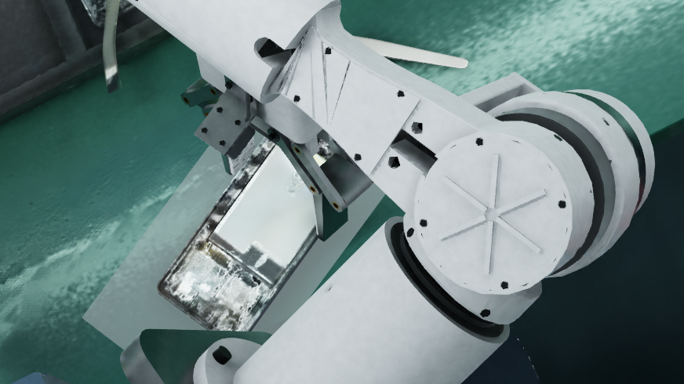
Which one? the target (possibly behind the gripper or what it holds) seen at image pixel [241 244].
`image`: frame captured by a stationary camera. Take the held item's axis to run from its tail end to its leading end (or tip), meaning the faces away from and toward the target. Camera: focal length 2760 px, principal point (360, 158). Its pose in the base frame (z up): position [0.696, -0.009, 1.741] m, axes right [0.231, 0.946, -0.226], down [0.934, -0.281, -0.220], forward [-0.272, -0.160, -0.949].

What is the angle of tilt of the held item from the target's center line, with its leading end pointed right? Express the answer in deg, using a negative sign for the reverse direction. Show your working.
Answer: Leading end at (265, 226)
10 mm back along its center line: (259, 222)
If it were straight, that would be at (261, 223)
The difference has a component of 2.0 px left
At about 1.47 px/mm, that's 2.0 / 1.47 = 1.4 mm
Its tail end leans asin(1.4 / 10) = 8° that way, so its leading end points right
Final answer: +8
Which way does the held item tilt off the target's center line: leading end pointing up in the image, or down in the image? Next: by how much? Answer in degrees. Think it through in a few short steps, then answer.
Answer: Leading end at (265, 226)
10 mm back along its center line: (259, 222)
If it were straight, that would be at (261, 223)
The difference has a component of 1.6 px up in the image
At about 1.49 px/mm, that's 1.6 / 1.49 = 1.1 mm
Its tail end leans asin(1.1 / 10) = 6° that way, so its leading end points down in the image
Final answer: Down, 6°
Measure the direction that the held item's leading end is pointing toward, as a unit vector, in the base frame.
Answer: [0.14, 0.11, -0.99]
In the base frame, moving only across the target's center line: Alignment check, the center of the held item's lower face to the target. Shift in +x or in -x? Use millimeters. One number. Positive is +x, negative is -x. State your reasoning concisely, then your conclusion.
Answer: Move right ≈ -19.2 mm, along [0.24, 0.97, 0.00]
Move down in the image ≈ 8.7 mm, along [0.97, -0.24, 0.00]
x: -19.2 × 0.24 + 8.7 × 0.97 = 3.8 mm
Final answer: +3.8
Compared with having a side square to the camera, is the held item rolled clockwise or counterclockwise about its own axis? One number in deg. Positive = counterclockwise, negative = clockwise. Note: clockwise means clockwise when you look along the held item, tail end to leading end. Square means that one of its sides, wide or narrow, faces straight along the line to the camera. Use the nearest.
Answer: +2
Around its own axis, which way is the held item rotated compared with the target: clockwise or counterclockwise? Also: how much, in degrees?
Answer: Counterclockwise, 1°
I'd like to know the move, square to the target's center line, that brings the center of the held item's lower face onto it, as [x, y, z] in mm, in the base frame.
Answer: [3.9, -20.8, 0.0]
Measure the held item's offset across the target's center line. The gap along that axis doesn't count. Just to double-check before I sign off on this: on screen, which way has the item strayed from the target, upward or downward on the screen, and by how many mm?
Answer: Upward, 8.7 mm
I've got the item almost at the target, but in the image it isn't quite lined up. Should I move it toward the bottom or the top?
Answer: bottom
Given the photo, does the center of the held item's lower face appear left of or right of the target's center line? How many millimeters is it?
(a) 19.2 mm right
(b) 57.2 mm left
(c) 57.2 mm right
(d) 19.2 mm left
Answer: a
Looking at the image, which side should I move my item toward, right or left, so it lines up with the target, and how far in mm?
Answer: Left, 19.2 mm
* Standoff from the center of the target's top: 10.2 mm
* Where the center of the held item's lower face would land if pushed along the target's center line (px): (269, 229)
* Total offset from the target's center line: 21.1 mm
